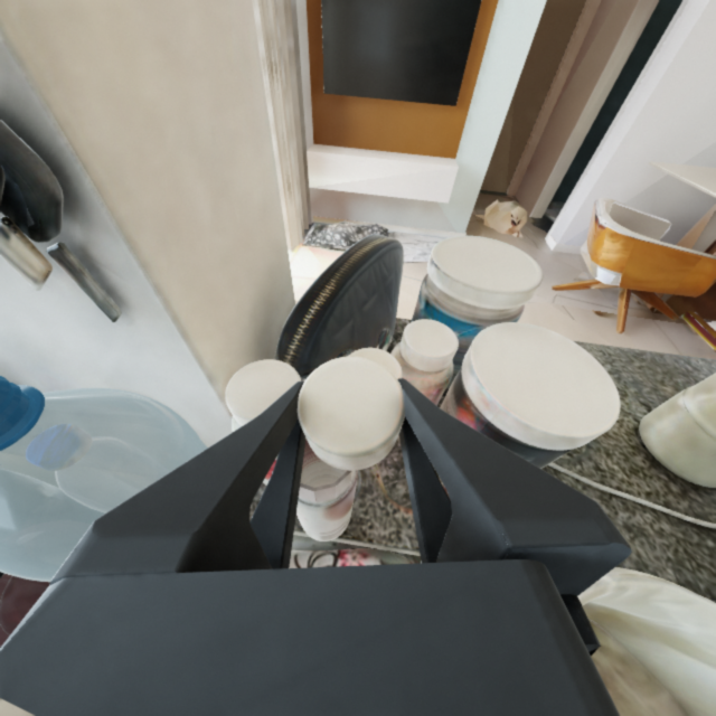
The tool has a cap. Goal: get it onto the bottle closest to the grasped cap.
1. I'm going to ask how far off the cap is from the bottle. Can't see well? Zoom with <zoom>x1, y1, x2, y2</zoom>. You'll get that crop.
<zoom>250, 340, 460, 550</zoom>
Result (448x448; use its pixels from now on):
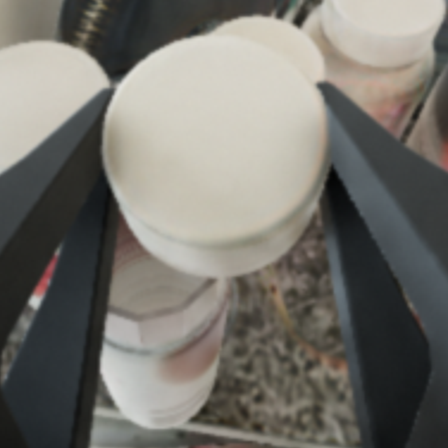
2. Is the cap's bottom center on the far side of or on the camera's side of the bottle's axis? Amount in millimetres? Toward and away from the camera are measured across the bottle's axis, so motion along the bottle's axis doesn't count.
Far side, 6 mm
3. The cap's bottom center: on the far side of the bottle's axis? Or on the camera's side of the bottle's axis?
Far side
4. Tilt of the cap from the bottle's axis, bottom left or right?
Right
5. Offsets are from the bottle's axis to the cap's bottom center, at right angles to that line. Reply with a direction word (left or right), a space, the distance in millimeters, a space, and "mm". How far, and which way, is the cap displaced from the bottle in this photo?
right 15 mm
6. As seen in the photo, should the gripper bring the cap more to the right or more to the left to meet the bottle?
It should bring it more to the left.
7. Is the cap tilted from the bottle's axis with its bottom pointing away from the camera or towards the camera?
Away
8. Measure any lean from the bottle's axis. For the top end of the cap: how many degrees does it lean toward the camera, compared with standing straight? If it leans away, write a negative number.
+7°
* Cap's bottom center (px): x=219, y=174
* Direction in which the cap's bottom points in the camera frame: [0.00, 0.56, 0.83]
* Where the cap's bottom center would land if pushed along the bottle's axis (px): x=216, y=203
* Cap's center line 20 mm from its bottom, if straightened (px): x=223, y=120
